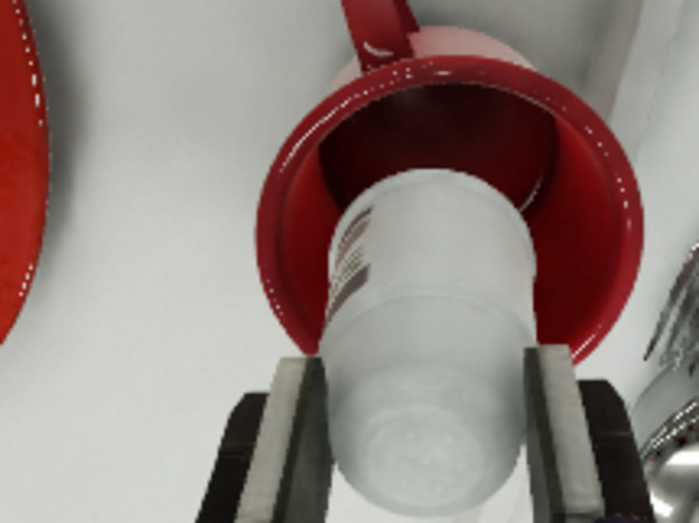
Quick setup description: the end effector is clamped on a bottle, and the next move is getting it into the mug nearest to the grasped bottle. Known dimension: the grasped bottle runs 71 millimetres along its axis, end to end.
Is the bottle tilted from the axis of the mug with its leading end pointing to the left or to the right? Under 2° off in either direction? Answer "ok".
ok
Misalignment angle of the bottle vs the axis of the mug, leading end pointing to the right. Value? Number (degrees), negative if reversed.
1
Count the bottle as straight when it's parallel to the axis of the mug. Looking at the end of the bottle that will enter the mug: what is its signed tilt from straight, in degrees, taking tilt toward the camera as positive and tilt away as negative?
-2°
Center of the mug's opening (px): [453, 254]
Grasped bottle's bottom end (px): [432, 265]
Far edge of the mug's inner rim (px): [457, 399]
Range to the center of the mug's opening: 19.2 cm
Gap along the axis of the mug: 7 mm
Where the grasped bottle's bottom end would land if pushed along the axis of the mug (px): [431, 253]
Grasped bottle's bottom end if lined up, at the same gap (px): [453, 267]
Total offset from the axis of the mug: 5 mm
